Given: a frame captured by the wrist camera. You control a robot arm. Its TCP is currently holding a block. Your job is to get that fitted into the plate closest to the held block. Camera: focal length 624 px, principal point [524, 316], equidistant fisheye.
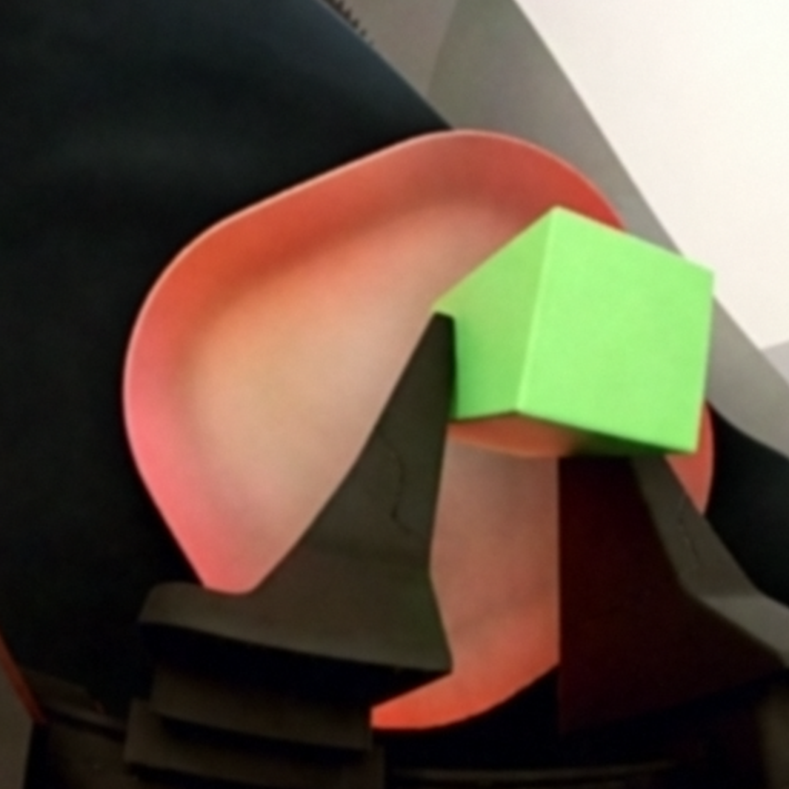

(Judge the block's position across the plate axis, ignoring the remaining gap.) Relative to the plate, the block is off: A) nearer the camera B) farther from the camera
B

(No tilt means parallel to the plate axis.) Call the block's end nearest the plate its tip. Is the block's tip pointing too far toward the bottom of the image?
Yes

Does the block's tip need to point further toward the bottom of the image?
No

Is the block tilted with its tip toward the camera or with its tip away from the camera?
It's tilted 2° with its tip toward the camera.
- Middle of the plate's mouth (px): [452, 433]
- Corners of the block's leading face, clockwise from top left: [432, 302], [547, 337], [525, 457], [403, 429]
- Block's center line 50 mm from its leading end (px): [594, 344]
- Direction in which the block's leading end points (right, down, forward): [-0.41, 0.20, 0.89]
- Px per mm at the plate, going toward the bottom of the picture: 4.4
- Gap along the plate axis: 6.3 mm
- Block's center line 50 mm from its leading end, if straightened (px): [580, 372]
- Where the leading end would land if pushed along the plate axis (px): [471, 382]
